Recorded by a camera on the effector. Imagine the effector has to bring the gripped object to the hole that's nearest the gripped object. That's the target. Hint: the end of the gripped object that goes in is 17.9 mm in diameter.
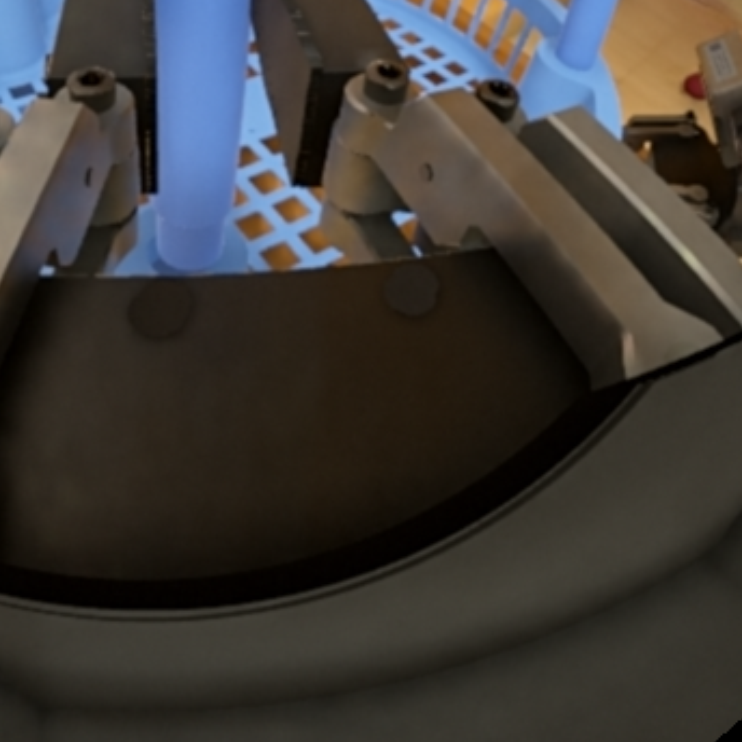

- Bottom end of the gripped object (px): [189, 247]
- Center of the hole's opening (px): [179, 252]
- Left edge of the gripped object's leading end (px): [157, 245]
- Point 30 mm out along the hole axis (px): [182, 177]
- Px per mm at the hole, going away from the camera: 2.7
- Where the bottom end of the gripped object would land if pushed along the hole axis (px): [189, 258]
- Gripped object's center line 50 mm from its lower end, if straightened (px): [198, 103]
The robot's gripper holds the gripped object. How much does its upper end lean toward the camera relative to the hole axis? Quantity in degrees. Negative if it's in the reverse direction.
0
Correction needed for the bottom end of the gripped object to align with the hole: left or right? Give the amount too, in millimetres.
Left, 3 mm
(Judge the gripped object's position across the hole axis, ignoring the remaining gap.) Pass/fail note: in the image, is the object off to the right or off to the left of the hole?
Off to the right
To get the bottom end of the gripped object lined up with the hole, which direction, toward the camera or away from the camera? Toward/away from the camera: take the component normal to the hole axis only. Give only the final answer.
Away
